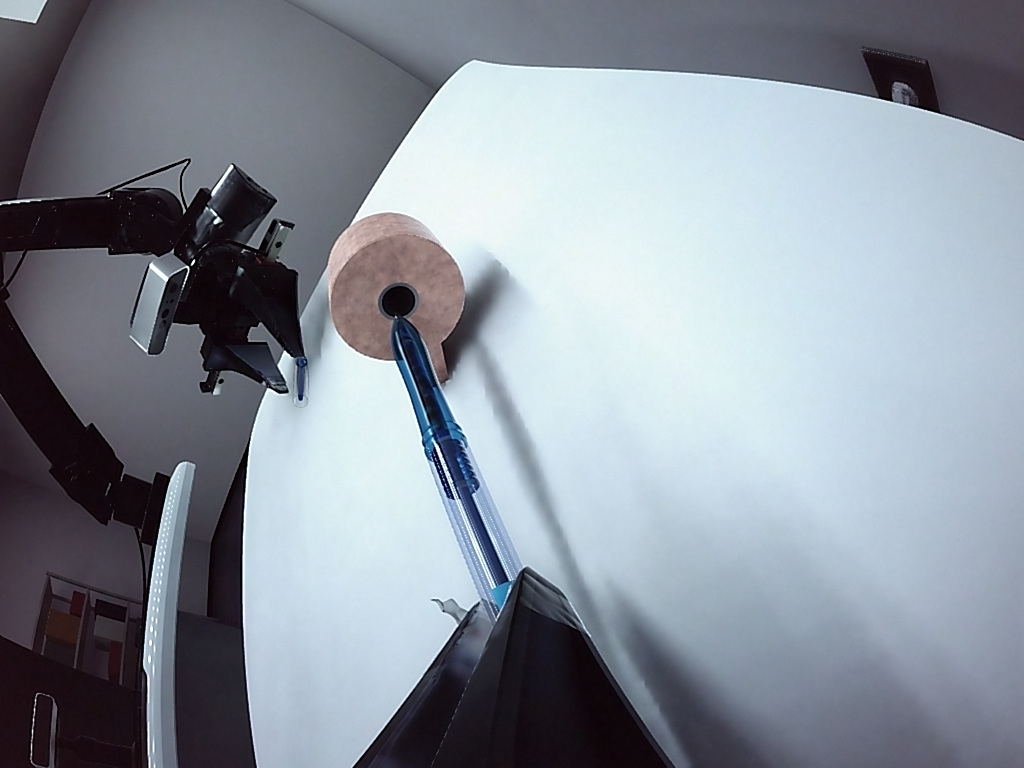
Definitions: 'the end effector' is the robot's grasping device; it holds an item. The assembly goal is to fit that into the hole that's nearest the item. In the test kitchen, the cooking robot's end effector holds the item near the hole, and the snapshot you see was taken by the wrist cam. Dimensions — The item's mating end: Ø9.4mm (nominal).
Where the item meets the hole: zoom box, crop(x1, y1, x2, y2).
crop(330, 250, 460, 380)
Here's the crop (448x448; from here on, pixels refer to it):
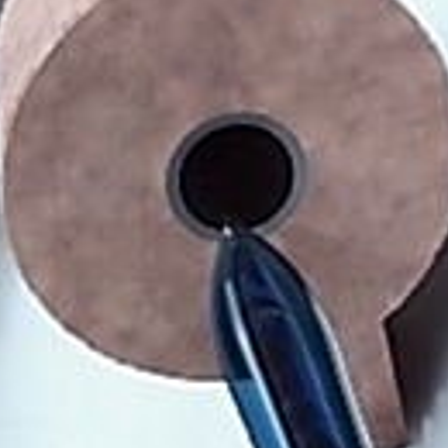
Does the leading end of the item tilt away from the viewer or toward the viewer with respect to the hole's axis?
Toward
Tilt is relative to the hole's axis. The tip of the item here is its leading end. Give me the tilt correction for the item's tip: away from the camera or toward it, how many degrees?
Away from the camera, 10°
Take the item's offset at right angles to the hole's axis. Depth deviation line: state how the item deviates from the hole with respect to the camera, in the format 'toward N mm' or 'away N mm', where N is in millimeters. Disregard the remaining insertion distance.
away 1.9 mm
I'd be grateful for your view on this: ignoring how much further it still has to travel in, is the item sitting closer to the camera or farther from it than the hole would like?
farther
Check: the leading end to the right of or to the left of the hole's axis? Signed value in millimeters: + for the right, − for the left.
-1.9
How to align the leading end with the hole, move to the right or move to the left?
Right
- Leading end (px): (227, 213)
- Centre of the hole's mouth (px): (236, 179)
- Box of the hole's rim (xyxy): [178, 124, 294, 232]
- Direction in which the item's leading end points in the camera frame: [-0.38, -0.67, 0.63]
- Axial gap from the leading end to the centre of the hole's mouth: 2.0 mm
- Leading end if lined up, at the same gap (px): (240, 187)
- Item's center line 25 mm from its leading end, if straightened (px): (276, 345)
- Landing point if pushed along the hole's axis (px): (223, 204)
